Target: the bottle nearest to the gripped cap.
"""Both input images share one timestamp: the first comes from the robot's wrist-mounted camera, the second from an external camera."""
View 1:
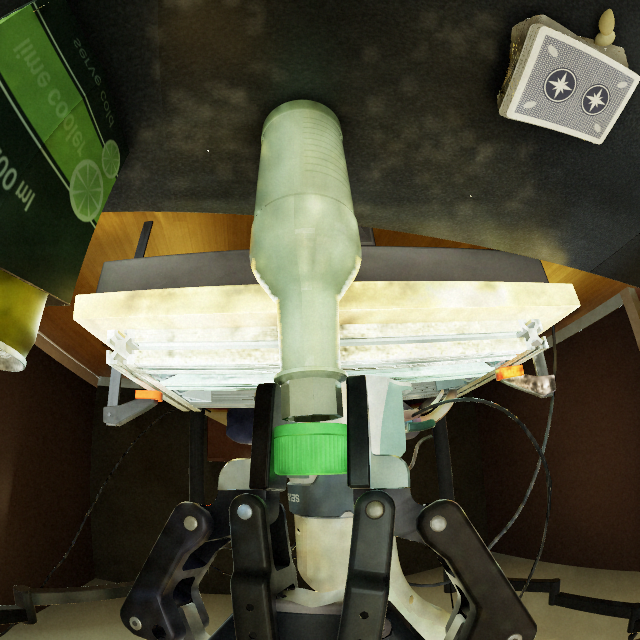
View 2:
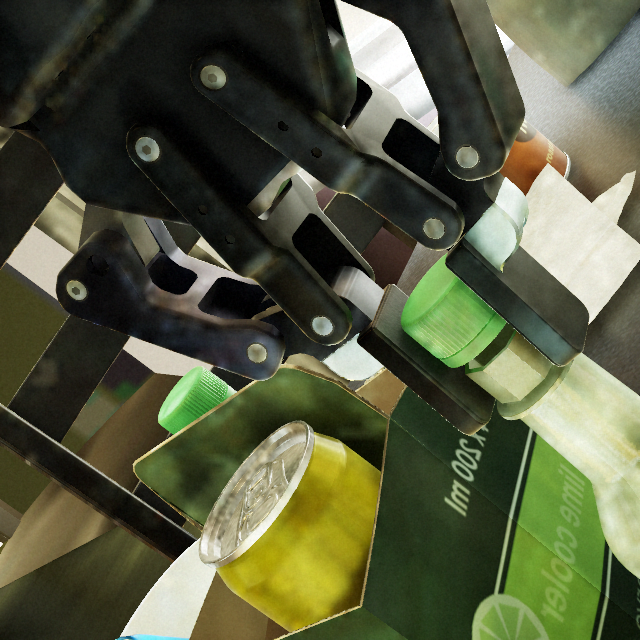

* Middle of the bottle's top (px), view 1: (312, 418)
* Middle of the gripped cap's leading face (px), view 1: (313, 428)
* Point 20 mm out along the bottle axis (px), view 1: (315, 476)
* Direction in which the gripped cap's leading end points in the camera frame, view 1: [-0.03, -0.89, 0.45]
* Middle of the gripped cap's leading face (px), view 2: (483, 324)
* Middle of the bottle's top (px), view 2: (493, 338)
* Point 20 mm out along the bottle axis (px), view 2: (431, 288)
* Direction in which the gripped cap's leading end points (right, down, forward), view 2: [0.76, 0.60, 0.23]
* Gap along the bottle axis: 0.0036 m
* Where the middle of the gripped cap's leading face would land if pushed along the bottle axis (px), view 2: (494, 333)
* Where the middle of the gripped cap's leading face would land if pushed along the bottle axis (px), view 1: (312, 417)

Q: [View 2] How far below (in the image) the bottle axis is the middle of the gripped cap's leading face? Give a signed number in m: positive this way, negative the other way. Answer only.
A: -0.0013

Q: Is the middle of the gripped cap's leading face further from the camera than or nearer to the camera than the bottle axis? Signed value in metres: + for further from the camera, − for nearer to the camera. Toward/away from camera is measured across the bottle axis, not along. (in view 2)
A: 0.0016

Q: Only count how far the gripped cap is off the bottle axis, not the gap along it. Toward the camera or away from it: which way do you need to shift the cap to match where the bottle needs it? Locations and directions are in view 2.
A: Toward

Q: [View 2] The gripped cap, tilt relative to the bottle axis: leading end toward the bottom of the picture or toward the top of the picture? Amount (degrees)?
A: 0°

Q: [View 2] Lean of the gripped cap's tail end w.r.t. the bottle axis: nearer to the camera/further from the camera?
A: Further

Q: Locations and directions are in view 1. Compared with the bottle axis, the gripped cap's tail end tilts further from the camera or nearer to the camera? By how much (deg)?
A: Nearer, 2°

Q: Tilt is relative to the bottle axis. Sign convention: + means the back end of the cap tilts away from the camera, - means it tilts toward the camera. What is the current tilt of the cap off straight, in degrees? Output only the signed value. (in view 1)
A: -2

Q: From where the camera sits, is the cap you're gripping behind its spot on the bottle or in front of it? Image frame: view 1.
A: In front

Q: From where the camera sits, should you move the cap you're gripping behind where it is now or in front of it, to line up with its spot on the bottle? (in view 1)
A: Behind

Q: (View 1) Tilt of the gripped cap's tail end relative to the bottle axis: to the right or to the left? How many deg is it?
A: Left, 2°

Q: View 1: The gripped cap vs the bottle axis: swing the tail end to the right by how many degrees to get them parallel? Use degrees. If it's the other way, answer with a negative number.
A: 2
